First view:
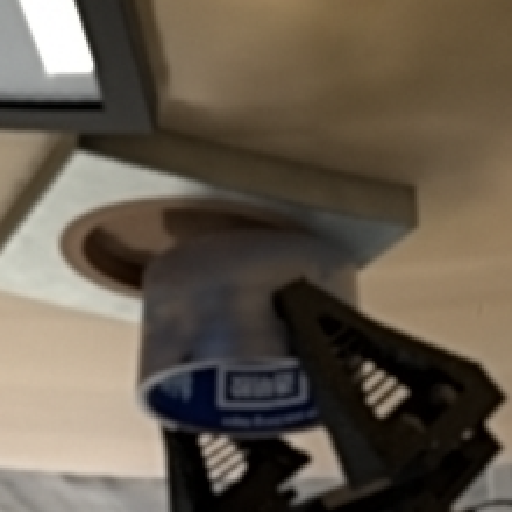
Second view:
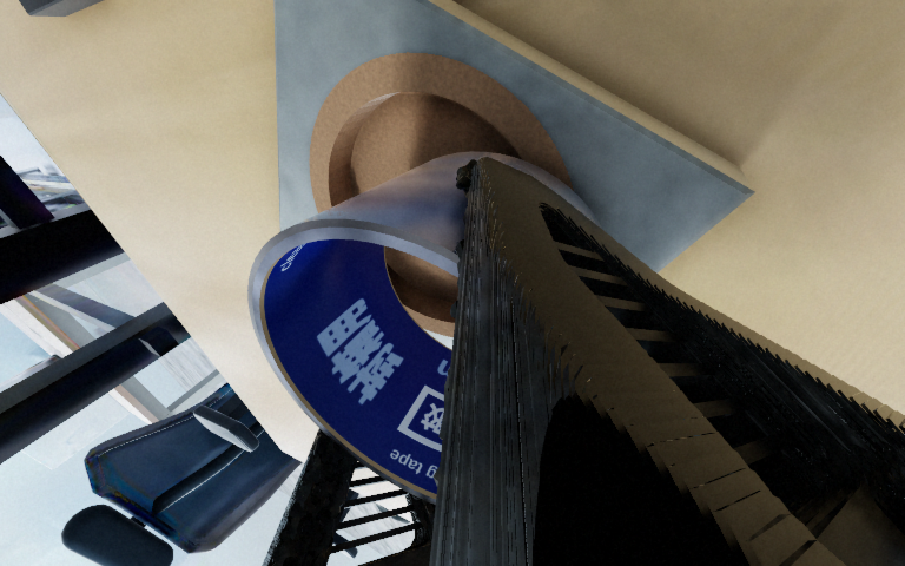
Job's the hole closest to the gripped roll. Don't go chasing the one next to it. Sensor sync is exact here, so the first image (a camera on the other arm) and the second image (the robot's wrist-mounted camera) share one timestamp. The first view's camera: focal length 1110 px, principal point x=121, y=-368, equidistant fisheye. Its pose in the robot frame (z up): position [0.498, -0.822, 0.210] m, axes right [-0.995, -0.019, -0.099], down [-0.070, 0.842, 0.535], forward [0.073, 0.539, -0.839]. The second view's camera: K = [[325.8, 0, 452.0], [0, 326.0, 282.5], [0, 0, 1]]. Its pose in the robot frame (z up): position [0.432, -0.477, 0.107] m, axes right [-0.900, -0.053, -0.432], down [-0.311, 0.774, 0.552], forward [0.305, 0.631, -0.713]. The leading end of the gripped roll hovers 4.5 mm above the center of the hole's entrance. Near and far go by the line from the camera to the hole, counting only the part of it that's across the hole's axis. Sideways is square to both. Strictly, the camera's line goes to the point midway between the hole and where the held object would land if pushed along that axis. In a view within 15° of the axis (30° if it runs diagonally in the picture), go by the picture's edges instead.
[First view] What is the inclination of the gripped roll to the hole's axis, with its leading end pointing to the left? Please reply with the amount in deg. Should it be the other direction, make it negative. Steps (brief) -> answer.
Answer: Leading end at x=250, y=281
50 mm back along its center line: x=250, y=394
If it were straight, that would be at x=245, y=397
The difference has a component of 4.2 px to the right
At about 2.75 px/mm, that's 4.2 / 2.75 = 1.5 mm
Its tail end leans asin(1.5 / 50) = 2° that way, so its leading end points to the left
Answer: 2
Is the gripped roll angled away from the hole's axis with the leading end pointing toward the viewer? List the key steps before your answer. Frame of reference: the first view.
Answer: If it were straight, the gripped roll would be seen about 66° from end-on
It's seen about 62° from end-on
Its tail end leans 66 - 62 = 4° toward the viewer, so its leading end points away from the viewer
Answer: no
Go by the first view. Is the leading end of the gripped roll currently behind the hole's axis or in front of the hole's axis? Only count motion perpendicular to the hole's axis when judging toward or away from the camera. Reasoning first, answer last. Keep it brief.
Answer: The first view: leading end at x=250, y=281, hole at x=192, y=257
The second view: leading end at x=479, y=280, hole at x=425, y=230
Let g be the gap along the axis, d the offset away from the first view's camera, and s the offset to the right in the first view
s ≈ 23.2 mm
In the first view it looks 8.9 mm out along the axis: 0.9 g + 0.43 d - 0.01 s = 8.9
In the second view it looks 25.0 mm across the axis (down is positive): 0.7 d + 0.72 s = 25.0
Solving: g = 4.5 mm, d = 11.9 mm
Answer: behind
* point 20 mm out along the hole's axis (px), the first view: x=188, y=303
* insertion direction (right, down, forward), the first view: [0.10, -0.54, 0.84]
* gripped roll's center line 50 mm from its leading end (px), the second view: x=404, y=391
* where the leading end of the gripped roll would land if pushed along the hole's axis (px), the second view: x=484, y=273
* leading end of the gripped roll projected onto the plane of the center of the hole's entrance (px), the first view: x=251, y=272
